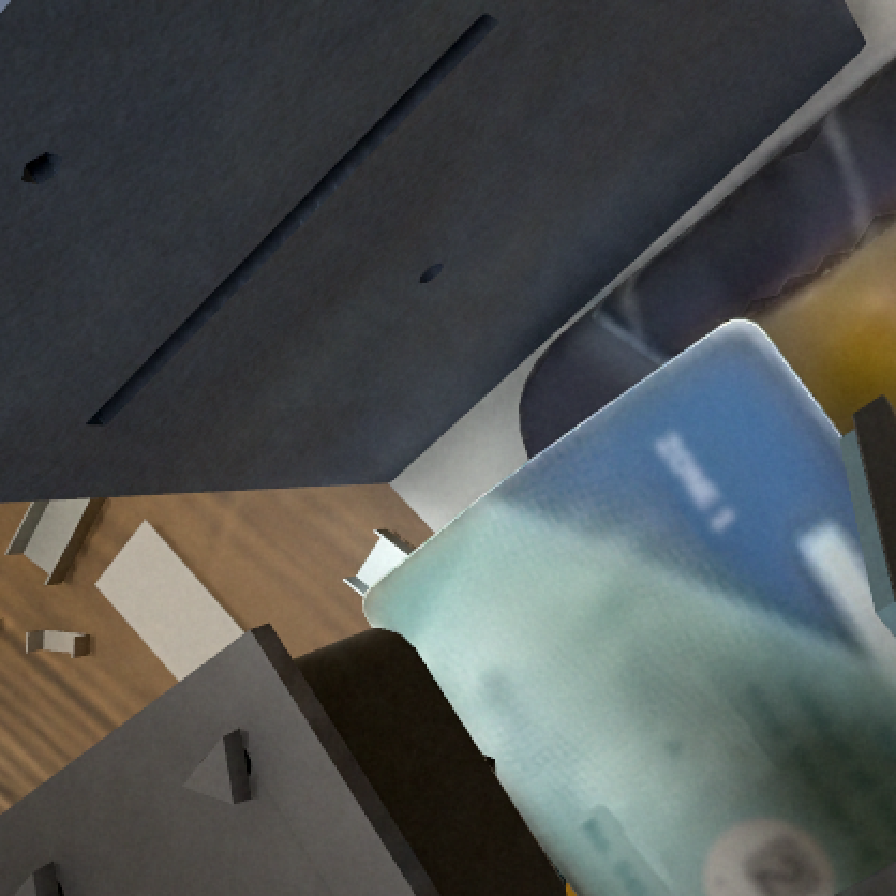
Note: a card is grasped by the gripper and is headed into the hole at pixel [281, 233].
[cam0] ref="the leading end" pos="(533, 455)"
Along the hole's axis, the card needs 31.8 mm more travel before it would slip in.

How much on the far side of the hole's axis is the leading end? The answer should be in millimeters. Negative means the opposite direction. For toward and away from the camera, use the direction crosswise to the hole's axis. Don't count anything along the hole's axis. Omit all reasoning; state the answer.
21.0
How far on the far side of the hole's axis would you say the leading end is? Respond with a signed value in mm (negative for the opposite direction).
21.0
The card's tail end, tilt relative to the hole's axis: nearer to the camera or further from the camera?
Further
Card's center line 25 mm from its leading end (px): (656, 622)
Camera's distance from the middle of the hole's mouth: 15.8 cm
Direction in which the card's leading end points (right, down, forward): [-0.59, -0.80, -0.05]
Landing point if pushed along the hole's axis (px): (380, 258)
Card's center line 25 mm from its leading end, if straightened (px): (660, 620)
